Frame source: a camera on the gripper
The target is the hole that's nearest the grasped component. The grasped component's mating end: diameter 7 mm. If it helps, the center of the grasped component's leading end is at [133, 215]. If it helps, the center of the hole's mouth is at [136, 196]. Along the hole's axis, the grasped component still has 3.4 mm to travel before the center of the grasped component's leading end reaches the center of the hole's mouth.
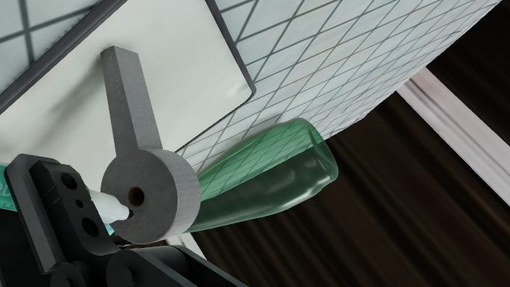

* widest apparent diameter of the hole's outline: 19 px
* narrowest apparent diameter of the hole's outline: 16 px
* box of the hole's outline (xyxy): [128, 187, 144, 206]
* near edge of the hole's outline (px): [143, 195]
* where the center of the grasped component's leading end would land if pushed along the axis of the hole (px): [138, 214]
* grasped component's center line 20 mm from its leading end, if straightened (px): [105, 220]

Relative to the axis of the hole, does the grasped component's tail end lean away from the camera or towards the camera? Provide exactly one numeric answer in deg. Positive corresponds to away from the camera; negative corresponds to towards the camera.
1

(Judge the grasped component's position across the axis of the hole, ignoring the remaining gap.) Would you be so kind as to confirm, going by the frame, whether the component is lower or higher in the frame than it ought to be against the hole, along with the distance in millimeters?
Lower, 7.9 mm

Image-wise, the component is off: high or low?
Low

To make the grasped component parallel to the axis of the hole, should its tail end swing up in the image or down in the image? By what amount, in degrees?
down, 15°
